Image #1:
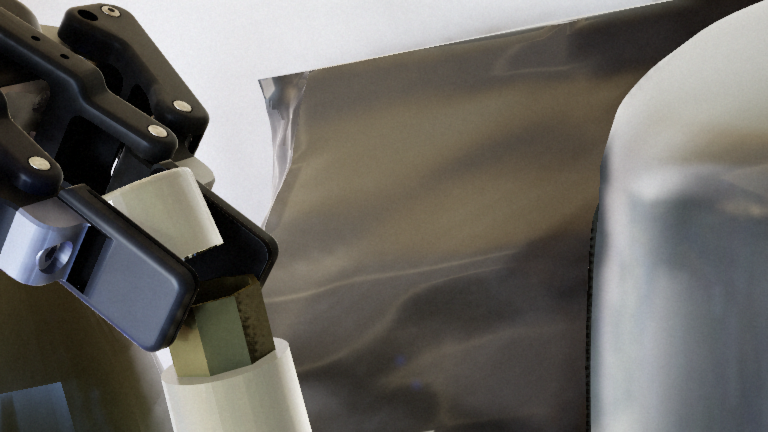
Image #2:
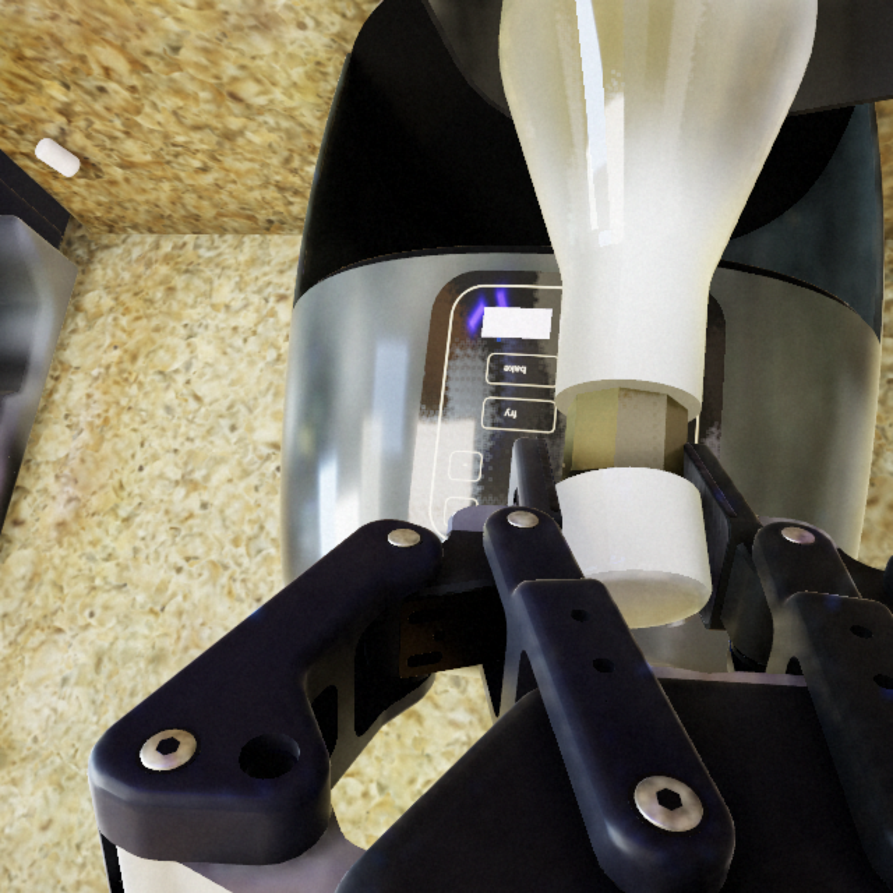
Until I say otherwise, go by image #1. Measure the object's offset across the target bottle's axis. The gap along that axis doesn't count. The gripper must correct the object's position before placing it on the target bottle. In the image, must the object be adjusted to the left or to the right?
To the right

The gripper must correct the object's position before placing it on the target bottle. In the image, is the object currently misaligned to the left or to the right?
To the left

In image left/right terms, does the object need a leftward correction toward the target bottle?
No

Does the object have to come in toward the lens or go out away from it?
in

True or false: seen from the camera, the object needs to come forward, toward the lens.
True

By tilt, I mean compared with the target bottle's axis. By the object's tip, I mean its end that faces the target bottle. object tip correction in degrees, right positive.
-8

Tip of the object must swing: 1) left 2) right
1

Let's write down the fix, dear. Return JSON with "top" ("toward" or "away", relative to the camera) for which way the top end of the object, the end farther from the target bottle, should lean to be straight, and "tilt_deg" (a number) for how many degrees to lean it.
{"top": "toward", "tilt_deg": 13}
